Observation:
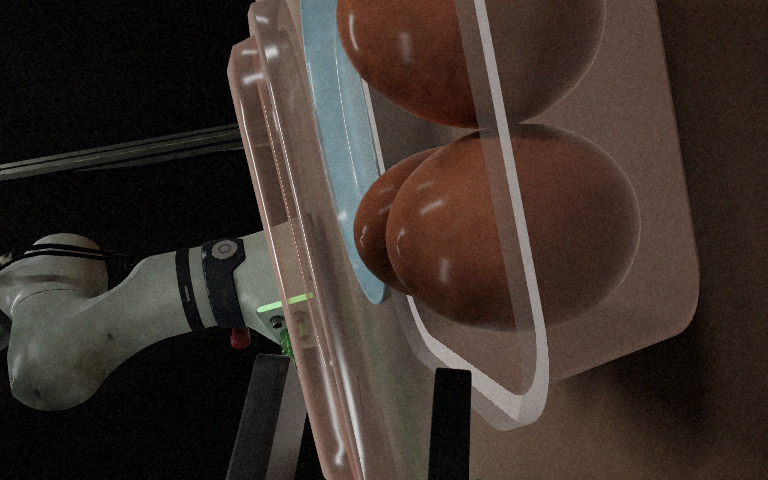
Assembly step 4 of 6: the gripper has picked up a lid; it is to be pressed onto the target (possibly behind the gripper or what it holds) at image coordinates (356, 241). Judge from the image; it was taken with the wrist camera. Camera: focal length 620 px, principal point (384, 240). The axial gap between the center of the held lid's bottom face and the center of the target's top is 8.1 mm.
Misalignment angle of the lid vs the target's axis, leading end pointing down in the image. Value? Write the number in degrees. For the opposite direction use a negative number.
-1

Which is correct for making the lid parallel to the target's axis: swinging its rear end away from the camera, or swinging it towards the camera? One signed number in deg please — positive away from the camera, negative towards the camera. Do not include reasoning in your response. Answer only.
-1

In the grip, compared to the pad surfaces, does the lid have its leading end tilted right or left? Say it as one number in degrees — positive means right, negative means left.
+68

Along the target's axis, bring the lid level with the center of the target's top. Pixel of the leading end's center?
(358, 242)

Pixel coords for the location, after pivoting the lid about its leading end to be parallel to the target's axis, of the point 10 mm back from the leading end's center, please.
(285, 257)

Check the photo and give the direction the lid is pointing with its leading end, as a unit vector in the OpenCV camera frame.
[0.96, -0.23, 0.16]

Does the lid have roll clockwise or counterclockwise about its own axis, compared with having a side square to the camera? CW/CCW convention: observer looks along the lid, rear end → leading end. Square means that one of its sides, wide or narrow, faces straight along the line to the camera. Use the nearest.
clockwise
